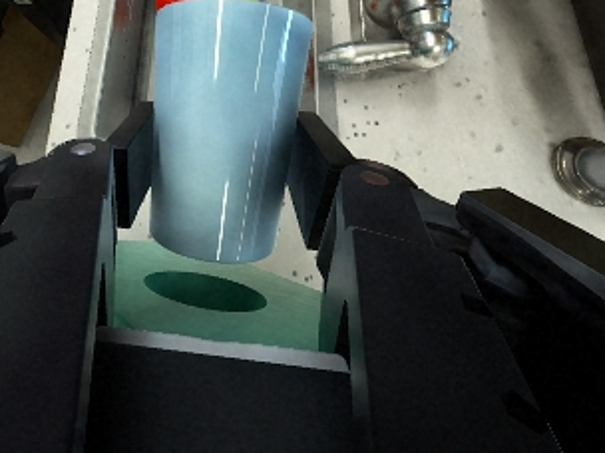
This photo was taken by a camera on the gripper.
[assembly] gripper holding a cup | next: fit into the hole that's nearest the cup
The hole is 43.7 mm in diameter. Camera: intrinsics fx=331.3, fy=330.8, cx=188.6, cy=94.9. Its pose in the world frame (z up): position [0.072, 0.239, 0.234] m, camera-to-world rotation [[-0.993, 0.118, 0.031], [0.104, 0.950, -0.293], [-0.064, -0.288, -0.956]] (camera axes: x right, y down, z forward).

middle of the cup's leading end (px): (211, 236)
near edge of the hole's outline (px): (202, 308)
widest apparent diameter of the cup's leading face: 128 px
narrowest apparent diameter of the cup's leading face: 46 px
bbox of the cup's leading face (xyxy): [148, 216, 275, 266]
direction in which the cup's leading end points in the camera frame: [-0.11, 0.99, -0.06]
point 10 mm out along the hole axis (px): (208, 257)
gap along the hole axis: 19.8 mm
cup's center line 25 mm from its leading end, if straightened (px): (220, 155)
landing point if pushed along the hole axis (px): (202, 310)
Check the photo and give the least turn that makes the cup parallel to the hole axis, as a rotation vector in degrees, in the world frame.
[12, -3, -1]
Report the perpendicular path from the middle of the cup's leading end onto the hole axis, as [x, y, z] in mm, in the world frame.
[-0.2, 0.0, -23.4]
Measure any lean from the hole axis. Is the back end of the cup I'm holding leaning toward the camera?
Yes.
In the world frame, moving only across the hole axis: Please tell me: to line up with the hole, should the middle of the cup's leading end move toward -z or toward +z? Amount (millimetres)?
Unclear from this view: somewhere between 33.0 mm -z and 21.0 mm -z. I'd look again from closer, or from another side.
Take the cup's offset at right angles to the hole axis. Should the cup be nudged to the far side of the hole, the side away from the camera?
Yes
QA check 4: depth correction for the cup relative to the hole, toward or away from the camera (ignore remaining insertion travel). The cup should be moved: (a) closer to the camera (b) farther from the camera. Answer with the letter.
b
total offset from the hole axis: 23.4 mm
